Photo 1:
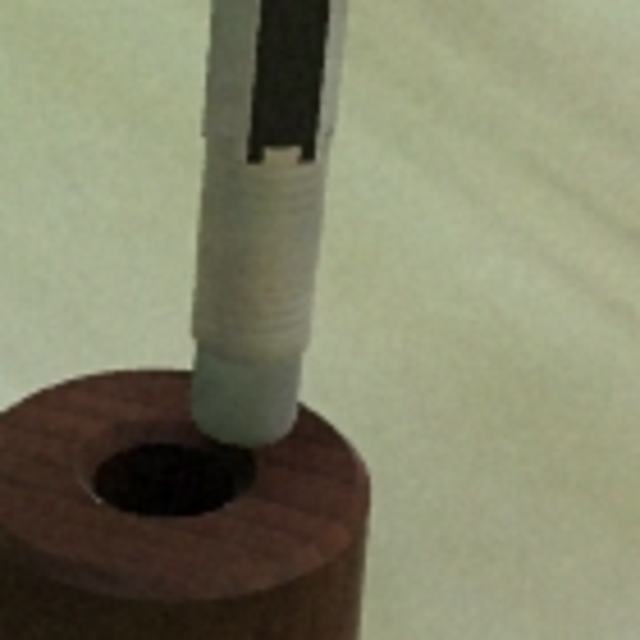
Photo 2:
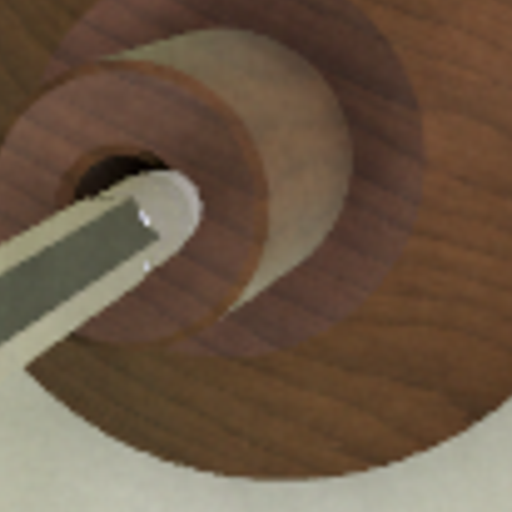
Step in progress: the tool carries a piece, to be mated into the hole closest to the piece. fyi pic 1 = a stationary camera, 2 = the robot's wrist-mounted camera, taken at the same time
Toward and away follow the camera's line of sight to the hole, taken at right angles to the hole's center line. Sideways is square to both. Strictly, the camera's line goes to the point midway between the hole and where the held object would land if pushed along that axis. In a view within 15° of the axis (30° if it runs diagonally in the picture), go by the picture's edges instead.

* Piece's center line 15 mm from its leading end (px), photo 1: [261, 211]
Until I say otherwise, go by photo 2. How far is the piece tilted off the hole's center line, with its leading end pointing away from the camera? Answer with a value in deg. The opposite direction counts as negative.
1
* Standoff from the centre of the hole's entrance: 2.7 mm
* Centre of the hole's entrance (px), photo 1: [165, 466]
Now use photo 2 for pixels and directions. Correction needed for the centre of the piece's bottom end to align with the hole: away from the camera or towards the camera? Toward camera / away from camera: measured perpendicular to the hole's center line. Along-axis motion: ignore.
Away
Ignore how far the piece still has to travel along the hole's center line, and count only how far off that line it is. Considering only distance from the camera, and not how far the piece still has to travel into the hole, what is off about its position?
It is too close to the camera
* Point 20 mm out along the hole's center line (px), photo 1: [176, 179]
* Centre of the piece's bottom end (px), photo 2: [165, 206]
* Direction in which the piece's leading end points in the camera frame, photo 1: [-0.08, 0.85, 0.53]
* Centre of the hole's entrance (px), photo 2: [119, 208]
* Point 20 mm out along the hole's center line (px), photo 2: [54, 239]
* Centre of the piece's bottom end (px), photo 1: [242, 424]
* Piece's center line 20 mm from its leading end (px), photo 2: [110, 241]
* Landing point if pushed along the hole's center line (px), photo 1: [240, 460]
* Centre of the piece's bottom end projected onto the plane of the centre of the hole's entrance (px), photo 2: [172, 202]
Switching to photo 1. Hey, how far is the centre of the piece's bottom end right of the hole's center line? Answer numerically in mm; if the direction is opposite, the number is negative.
4.7
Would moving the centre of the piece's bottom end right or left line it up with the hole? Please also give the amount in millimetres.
4.7 mm left
